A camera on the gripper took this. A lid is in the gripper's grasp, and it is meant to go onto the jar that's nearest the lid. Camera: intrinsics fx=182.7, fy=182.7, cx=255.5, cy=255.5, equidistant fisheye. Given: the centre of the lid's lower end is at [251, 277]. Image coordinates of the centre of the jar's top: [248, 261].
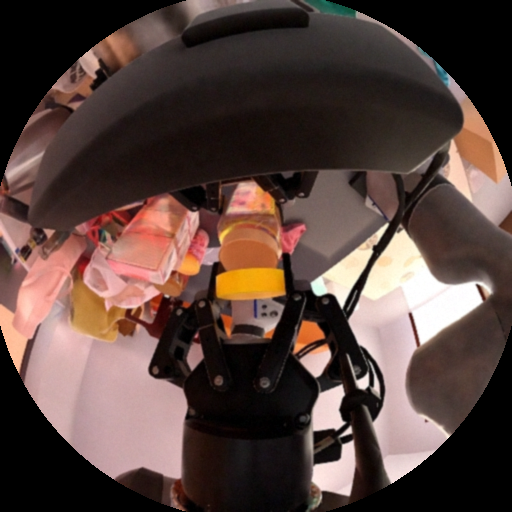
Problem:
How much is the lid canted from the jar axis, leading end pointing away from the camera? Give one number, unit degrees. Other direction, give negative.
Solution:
-23

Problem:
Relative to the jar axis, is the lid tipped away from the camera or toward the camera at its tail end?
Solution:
Away

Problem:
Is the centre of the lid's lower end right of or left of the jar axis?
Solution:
Right

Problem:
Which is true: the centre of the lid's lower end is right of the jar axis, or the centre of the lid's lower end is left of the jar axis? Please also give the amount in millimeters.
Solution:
5 mm right
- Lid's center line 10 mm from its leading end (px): [252, 289]
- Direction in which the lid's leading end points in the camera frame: [-0.07, -0.95, 0.31]
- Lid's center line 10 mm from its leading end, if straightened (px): [250, 287]
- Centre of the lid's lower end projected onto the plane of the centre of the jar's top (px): [253, 261]
